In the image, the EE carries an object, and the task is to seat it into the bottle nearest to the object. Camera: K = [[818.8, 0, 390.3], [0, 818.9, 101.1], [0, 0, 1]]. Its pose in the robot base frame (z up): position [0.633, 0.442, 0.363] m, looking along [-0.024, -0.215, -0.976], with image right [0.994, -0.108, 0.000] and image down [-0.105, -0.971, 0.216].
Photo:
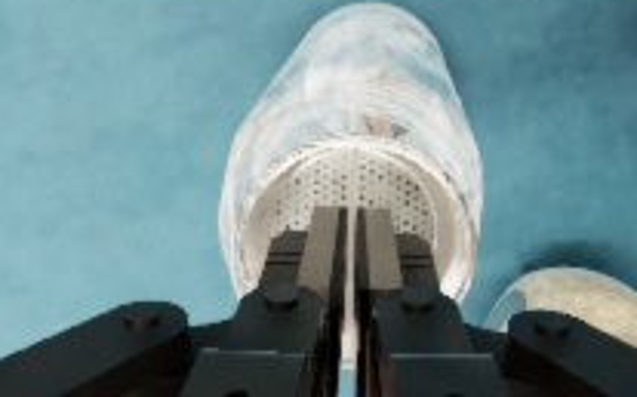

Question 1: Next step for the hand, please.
Tilt the object's rear end 5° left and 2° away from the camera, pivoting on its leading end. Then slide it straight in.
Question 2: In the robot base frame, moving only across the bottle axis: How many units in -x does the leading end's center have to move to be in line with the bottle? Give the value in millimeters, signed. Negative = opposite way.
0.9
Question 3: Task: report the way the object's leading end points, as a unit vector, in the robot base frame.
[-0.10, -0.01, -0.99]
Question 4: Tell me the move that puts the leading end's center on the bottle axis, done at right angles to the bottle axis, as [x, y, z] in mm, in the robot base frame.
[-0.9, -0.8, 0.0]
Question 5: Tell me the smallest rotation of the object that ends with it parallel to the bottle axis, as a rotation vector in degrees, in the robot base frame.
[1, -6, 0]
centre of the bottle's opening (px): (349, 228)
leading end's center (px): (351, 232)
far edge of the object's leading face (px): (339, 324)
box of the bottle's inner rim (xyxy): [230, 113, 466, 335]
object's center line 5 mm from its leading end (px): (352, 240)
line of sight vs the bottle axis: 21°
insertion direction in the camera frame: [0.00, -0.22, 0.98]
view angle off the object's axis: 20°
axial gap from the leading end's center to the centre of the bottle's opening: 4.5 mm
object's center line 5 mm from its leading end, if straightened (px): (350, 240)
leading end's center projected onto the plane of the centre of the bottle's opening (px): (352, 224)
